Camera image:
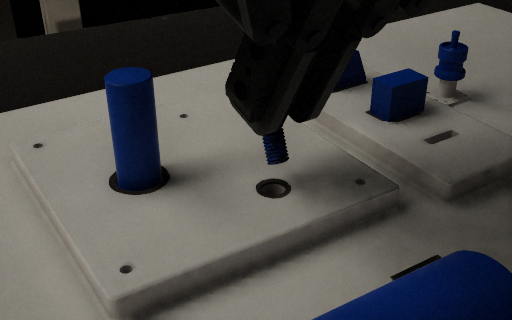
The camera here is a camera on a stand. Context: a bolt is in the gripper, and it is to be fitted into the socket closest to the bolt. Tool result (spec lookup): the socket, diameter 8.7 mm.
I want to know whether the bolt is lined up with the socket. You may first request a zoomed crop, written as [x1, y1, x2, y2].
[230, 100, 330, 200]
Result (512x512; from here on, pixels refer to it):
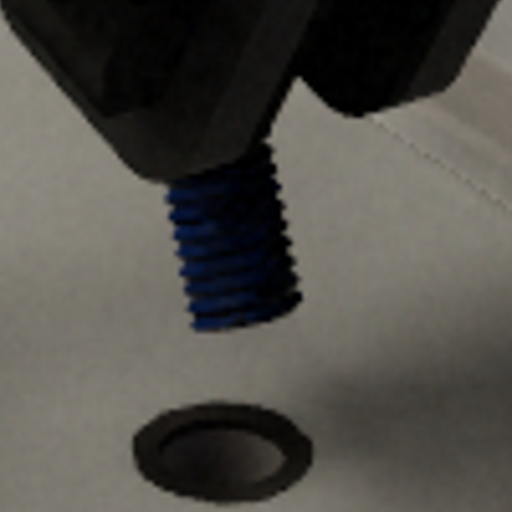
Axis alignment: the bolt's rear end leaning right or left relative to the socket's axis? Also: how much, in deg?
left, 12°
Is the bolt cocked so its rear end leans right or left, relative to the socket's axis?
left
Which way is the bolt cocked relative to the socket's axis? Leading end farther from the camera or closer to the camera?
closer
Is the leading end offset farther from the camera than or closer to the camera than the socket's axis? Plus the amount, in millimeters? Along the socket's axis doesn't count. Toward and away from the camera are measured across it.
farther, 3.9 mm
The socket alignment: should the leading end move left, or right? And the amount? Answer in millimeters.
left, 1.6 mm
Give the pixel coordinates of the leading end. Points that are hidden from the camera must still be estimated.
(247, 316)
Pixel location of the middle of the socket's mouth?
(222, 451)
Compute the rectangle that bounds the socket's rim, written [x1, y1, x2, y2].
[158, 418, 285, 486]
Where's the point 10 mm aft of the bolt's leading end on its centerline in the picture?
(219, 176)
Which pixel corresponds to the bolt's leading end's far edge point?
(251, 305)
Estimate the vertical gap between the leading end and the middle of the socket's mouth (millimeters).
8.6 mm
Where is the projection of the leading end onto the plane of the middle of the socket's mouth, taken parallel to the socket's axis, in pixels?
(245, 421)
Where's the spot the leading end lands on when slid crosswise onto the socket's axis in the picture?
(223, 345)
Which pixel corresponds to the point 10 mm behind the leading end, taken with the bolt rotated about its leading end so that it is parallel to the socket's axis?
(249, 188)
